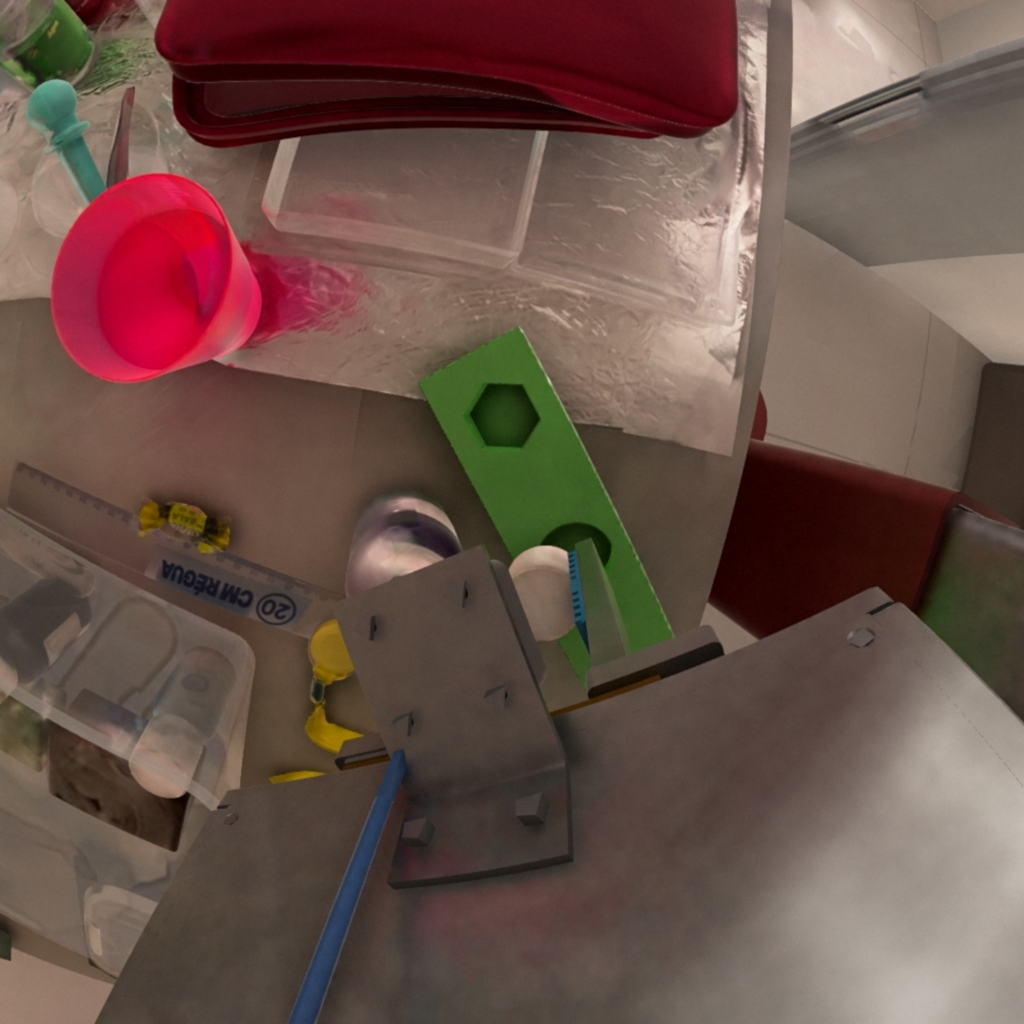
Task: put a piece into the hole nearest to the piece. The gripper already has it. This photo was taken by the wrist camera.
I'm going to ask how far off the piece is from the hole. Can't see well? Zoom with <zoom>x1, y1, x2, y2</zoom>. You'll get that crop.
<zoom>400, 440, 660, 700</zoom>
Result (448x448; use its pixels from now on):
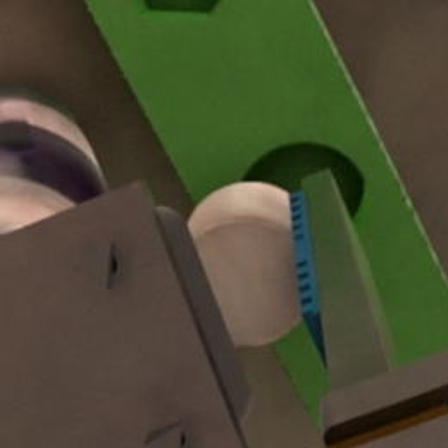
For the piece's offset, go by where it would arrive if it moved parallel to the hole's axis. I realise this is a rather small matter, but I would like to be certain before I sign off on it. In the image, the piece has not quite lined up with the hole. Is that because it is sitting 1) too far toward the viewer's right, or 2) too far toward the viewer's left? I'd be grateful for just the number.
2
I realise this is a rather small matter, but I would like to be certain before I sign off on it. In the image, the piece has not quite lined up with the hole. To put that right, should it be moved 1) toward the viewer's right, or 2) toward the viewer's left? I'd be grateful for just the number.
1
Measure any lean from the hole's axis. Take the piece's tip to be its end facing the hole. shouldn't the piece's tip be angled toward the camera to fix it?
yes
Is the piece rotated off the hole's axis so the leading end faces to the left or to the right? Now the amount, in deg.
right, 1°
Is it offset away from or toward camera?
Away
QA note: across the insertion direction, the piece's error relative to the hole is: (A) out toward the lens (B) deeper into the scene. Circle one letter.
B
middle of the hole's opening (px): (302, 204)
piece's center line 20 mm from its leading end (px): (242, 278)
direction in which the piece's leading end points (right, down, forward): [0.12, -0.20, 0.97]
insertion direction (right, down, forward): [0.11, -0.23, 0.97]
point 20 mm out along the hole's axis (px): (303, 234)
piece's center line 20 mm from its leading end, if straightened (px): (244, 281)
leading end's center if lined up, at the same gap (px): (303, 240)
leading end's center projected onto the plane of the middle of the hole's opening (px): (254, 208)
